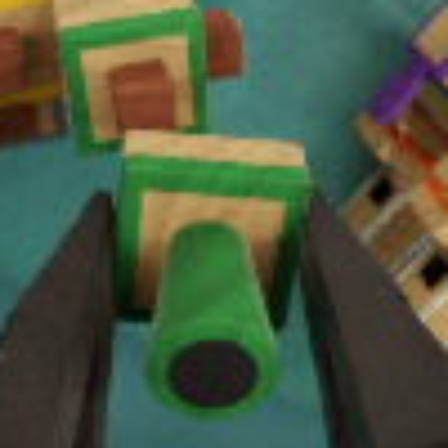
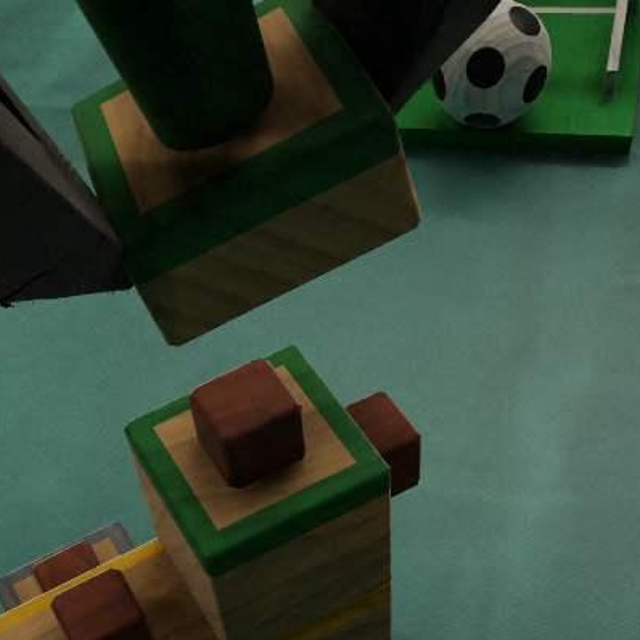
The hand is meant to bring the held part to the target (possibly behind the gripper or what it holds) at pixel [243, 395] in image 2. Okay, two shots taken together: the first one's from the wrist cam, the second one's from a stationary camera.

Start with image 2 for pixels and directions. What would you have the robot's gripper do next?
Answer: Swing the held part's rear end 13° to the right and 3° toward the viewer, pivoting on its leading end. Roll it 11° anticlockwise, as seen from its rear end. Move the held part 0.56 cm to the left and 0.16 cm away from the viewer. Then guide it straight on.
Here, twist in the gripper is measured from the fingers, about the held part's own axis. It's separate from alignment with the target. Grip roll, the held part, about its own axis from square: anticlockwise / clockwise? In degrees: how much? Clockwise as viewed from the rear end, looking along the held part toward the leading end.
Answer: 9° clockwise
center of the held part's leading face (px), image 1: (204, 210)
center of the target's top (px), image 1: (147, 113)
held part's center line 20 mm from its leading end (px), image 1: (207, 270)
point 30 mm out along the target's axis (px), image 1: (175, 191)
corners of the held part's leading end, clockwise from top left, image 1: (125, 126), (301, 140), (276, 287), (115, 275)
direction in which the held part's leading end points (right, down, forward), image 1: [0.02, -0.44, 0.90]
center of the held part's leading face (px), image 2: (259, 216)
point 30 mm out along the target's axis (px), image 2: (216, 234)
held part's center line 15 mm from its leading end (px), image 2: (216, 112)
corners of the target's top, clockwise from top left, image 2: (186, 386), (261, 350), (302, 405), (224, 443)
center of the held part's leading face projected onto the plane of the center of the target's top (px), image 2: (283, 397)
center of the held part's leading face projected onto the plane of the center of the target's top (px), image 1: (170, 123)
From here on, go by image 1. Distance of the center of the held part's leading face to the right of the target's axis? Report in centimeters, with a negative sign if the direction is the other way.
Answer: 0.38
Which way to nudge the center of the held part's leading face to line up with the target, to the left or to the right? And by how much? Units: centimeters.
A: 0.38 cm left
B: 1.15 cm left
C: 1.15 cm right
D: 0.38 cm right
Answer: A
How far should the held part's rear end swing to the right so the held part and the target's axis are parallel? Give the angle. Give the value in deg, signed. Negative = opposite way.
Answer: 9
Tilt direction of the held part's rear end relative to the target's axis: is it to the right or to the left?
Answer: left
